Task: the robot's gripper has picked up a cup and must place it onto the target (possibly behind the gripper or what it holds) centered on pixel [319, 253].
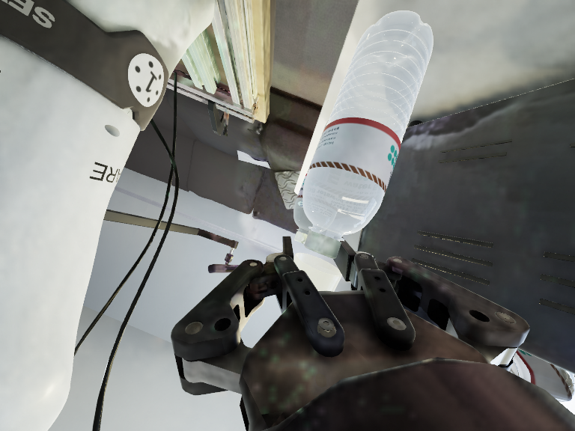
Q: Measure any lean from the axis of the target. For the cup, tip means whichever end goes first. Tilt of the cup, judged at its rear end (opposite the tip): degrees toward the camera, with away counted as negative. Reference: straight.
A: -9°

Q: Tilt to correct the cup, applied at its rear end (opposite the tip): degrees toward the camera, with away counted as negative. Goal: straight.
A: 9°

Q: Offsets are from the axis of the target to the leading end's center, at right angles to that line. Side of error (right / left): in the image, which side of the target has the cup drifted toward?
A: Right

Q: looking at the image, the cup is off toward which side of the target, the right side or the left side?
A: the right side

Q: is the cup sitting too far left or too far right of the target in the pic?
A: too far right
